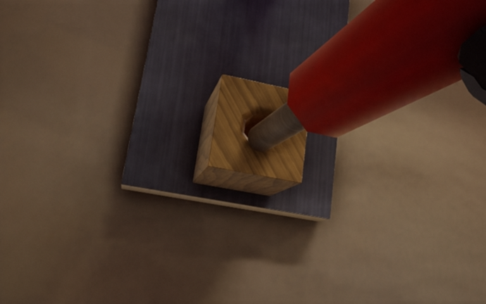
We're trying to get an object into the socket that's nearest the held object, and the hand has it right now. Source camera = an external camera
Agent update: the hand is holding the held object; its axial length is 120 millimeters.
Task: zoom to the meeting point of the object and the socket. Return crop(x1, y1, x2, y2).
crop(200, 90, 310, 200)
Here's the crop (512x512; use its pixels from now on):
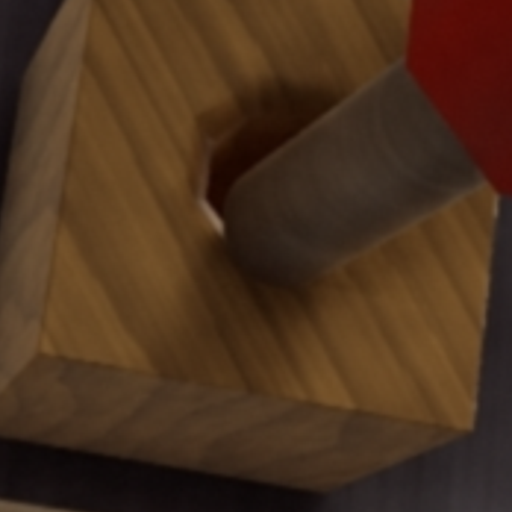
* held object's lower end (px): [279, 227]
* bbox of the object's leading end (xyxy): [219, 165, 338, 290]
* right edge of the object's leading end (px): [338, 232]
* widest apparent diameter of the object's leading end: 128 px
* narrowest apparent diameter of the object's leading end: 115 px
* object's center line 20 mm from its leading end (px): [403, 147]
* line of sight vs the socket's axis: 22°
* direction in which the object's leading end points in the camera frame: [-0.33, 0.21, 0.92]
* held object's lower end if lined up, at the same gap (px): [292, 174]
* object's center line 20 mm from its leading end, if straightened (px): [371, 147]
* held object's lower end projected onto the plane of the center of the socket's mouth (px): [275, 230]

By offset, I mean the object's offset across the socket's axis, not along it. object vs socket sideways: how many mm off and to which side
0.9 mm, left

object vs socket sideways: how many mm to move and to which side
0.9 mm, right

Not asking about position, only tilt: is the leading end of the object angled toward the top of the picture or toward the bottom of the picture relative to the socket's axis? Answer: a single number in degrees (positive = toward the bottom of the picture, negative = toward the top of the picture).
0

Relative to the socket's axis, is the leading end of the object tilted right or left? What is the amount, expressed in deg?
left, 6°

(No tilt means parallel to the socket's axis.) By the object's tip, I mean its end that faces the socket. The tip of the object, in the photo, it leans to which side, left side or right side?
left

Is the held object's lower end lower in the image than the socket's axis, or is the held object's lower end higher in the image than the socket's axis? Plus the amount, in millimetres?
lower, 3.7 mm
